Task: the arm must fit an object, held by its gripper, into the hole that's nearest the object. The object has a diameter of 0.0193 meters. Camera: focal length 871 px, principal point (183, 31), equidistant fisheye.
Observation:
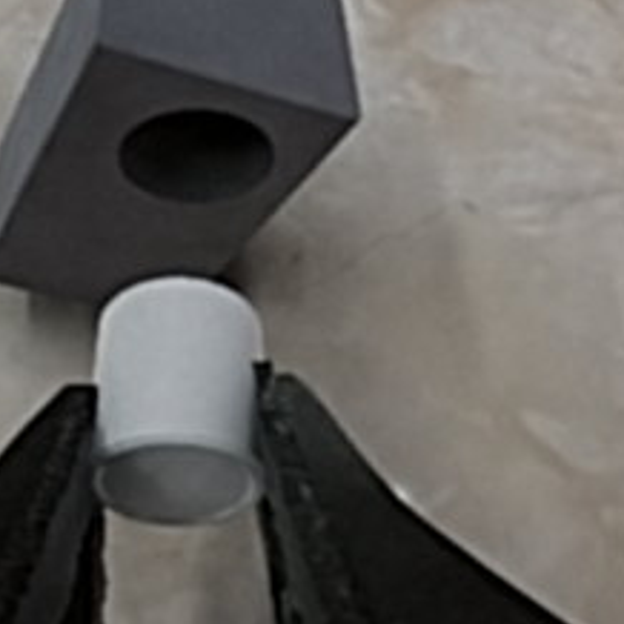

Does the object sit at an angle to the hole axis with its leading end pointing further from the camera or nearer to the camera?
further
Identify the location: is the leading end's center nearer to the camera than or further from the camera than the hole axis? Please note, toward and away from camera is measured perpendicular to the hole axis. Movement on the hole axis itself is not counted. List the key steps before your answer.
Leading end at (180, 334), hole at (196, 159)
Gap along the axis ≈ 23.5 mm
Pushed straight in, it lands at (182, 177)
Its miss has a component of 18.0 px further from the camera
Scale that way ≈ 4.35 px/mm
Offset = 18.0 / 4.35 = 4.1 mm
So: further
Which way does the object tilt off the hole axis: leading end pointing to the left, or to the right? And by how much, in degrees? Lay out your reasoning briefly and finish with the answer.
Leading end at (180, 334)
20 mm back along its center line: (175, 472)
If it were straight, that would be at (178, 492)
The difference has a component of 2.8 px to the left
At about 9.32 px/mm, that's 2.8 / 9.32 = 0.3 mm
Its tail end leans asin(0.3 / 20) = 1° that way, so its leading end points to the right
So: right, 1°
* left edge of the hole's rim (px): (117, 158)
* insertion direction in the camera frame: [0.01, -0.71, 0.71]
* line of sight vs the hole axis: 54°
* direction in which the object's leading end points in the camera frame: [0.02, -0.48, 0.88]
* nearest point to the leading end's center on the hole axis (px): (196, 319)
